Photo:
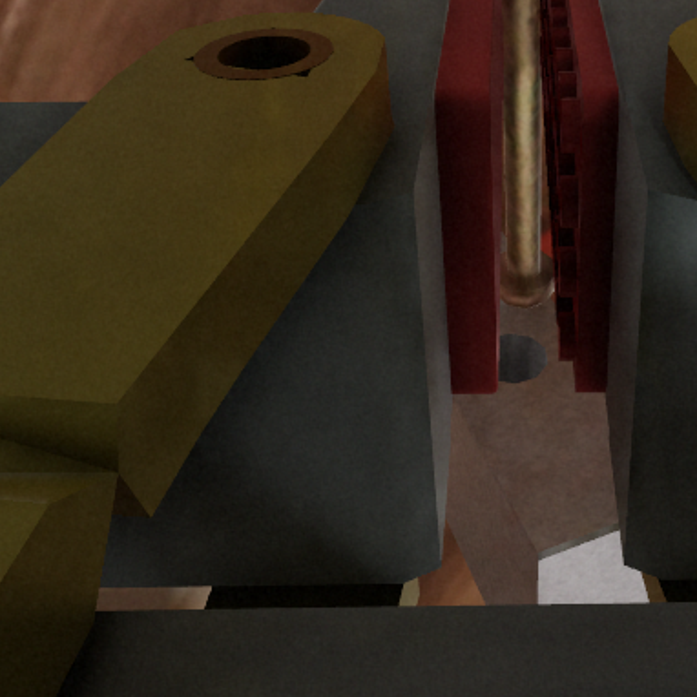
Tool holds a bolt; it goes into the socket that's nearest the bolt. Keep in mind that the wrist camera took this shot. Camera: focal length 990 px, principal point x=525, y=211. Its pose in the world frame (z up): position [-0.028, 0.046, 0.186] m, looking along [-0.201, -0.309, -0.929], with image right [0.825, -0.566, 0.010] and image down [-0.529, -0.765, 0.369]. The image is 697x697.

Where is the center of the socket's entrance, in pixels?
x=512, y=357

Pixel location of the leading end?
x=523, y=289

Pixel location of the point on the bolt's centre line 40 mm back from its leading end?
x=521, y=36

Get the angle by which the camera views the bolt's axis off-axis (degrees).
44°

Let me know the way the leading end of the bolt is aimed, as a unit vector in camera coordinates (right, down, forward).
[0.01, 0.75, 0.66]

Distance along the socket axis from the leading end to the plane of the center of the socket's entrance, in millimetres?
12.0 mm

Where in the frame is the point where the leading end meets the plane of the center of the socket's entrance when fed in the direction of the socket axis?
x=523, y=354

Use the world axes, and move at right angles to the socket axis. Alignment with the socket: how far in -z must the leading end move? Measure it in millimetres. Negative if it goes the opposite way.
-0.7

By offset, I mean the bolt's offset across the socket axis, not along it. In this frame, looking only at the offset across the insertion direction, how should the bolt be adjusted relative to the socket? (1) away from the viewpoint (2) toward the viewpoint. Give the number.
2

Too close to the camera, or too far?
Too far.

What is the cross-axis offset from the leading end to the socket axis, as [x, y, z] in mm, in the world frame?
[-1.5, 0.8, 0.7]

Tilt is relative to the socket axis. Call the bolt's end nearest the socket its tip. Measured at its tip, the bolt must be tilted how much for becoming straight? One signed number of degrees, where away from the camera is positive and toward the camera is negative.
-7°

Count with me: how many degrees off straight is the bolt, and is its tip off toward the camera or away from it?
7 degrees, away from the camera.

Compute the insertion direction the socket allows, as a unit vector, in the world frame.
[-0.55, -0.80, -0.22]

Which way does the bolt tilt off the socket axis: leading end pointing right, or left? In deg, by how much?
Right, 1°
